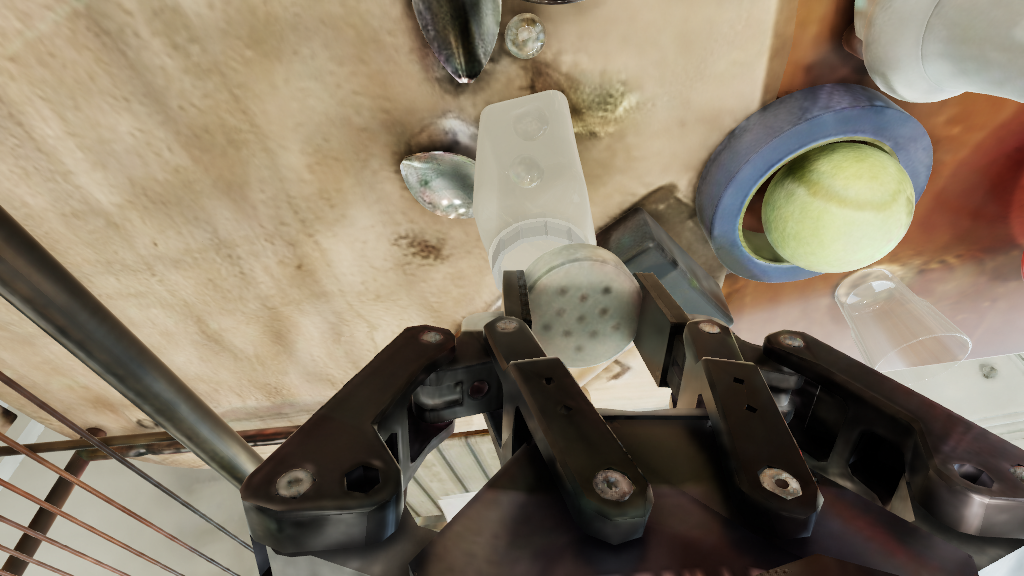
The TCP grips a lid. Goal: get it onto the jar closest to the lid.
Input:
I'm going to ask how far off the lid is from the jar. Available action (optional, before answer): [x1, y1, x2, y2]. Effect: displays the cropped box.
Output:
[450, 140, 730, 420]
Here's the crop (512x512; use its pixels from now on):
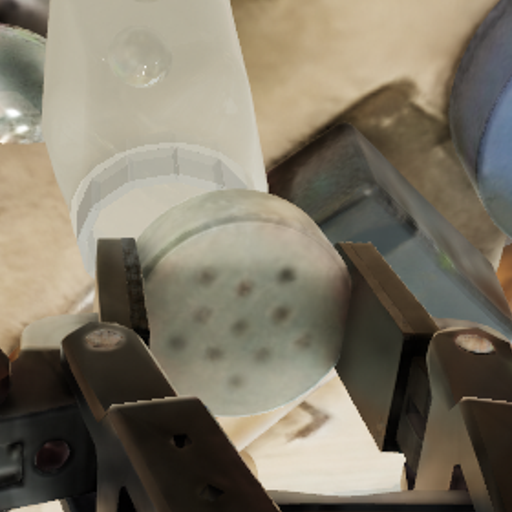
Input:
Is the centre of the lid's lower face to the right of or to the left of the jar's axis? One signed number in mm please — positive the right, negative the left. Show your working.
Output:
Leading end at (225, 286), jar at (166, 244)
Gap along the axis ≈ 9.8 mm
Pushed straight on, it lands at (220, 250)
Its miss has a component of 52.4 px to the right
Scale that way ≈ 5.08 px/mm
Offset = 52.4 / 5.08 = 10.3 mm
Answer: 10.3
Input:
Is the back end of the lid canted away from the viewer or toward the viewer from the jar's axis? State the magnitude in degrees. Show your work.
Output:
Leading end at (225, 286)
10 mm back along its center line: (235, 309)
If it were straight, that would be at (231, 325)
The difference has a component of 12.9 px toward the viewer
At about 3.66 px/mm, that's 12.9 / 3.66 = 3.5 mm
Its back end leans asin(3.5 / 10) = 20° that way, so its leading end points away from the viewer
Answer: 20° toward
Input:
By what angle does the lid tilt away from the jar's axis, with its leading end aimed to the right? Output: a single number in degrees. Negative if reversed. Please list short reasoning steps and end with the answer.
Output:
Leading end at (225, 286)
10 mm back along its center line: (235, 309)
If it were straight, that would be at (231, 325)
The difference has a component of 5.0 px to the right
At about 5.53 px/mm, that's 5.0 / 5.53 = 0.9 mm
Its back end leans asin(0.9 / 10) = 5° that way, so its leading end points to the left
Answer: -5
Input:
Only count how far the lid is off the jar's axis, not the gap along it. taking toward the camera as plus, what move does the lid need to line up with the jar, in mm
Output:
+3.6 mm
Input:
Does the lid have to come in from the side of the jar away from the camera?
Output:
Yes
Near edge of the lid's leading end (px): (211, 185)
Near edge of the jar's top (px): (156, 174)
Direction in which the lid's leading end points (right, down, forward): [-0.06, -0.40, 0.92]
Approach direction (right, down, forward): [-0.02, -0.70, 0.71]
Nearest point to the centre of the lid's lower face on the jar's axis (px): (170, 279)
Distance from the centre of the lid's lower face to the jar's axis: 10.9 mm
